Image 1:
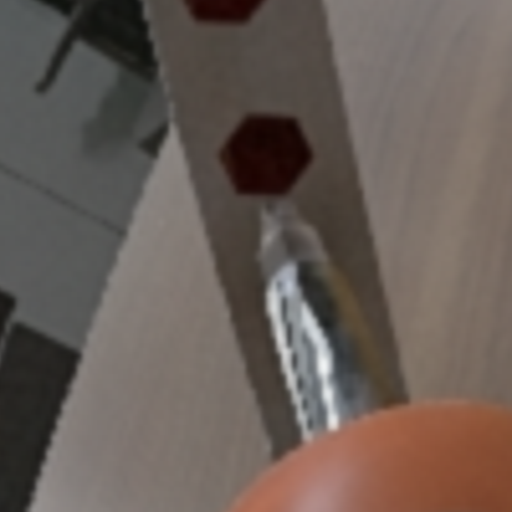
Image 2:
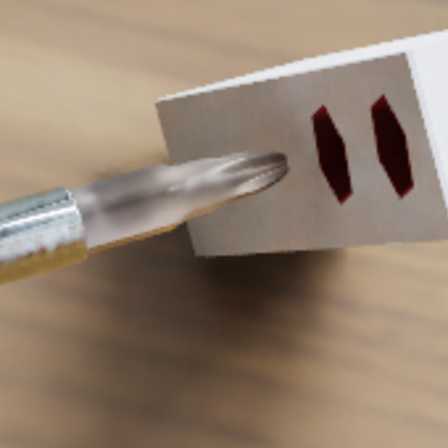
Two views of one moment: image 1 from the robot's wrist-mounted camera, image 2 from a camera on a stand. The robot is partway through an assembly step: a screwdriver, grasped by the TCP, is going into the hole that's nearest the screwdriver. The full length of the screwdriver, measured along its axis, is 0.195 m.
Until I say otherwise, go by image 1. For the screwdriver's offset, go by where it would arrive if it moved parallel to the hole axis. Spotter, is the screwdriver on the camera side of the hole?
No
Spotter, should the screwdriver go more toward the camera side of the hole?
Yes
